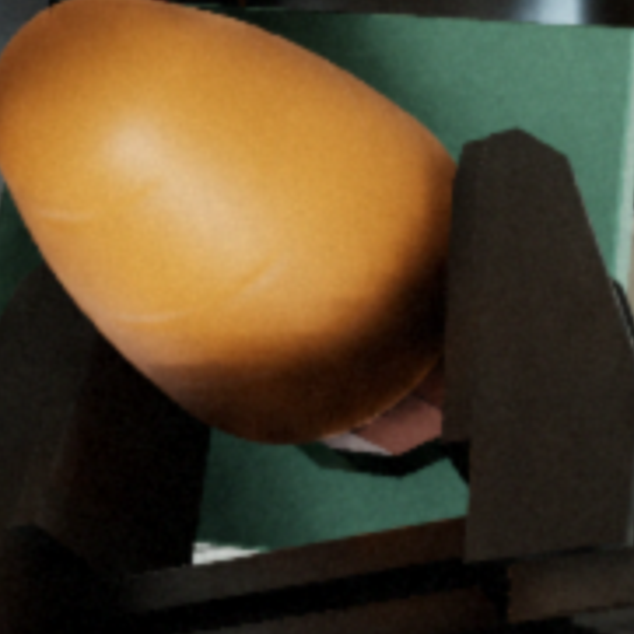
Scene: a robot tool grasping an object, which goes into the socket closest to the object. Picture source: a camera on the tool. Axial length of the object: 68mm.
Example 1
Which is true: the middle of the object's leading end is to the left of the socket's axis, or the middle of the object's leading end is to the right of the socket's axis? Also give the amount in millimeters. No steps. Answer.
1.4 mm right
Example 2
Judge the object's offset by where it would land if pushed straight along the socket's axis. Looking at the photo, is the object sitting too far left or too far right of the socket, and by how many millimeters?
Too far right, 1.4 mm
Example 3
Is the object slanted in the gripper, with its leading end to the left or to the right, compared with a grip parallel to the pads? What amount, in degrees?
0°
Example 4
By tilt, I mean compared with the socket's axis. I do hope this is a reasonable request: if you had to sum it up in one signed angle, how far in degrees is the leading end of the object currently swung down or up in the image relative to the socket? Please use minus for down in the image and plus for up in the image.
-8°
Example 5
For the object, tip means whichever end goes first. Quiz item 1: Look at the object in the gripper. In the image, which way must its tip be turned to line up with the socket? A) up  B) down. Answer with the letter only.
A
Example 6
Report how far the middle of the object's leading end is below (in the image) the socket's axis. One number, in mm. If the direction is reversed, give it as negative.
+0.9
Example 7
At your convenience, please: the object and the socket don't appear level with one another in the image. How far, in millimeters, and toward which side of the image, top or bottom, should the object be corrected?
Toward the top, 0.9 mm
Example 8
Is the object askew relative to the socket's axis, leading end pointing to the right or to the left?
Right
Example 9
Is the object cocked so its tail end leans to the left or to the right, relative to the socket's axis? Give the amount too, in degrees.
9° left
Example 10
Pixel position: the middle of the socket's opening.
[383, 315]
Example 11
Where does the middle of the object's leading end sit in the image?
[388, 319]
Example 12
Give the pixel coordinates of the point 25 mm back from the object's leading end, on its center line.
[299, 248]
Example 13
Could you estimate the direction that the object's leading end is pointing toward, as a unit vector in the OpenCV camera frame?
[0.31, 0.43, 0.85]
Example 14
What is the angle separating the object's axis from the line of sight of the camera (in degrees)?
28
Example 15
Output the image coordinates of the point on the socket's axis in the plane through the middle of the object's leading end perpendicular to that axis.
[377, 311]
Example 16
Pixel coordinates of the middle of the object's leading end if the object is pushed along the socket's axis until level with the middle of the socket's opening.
[394, 323]
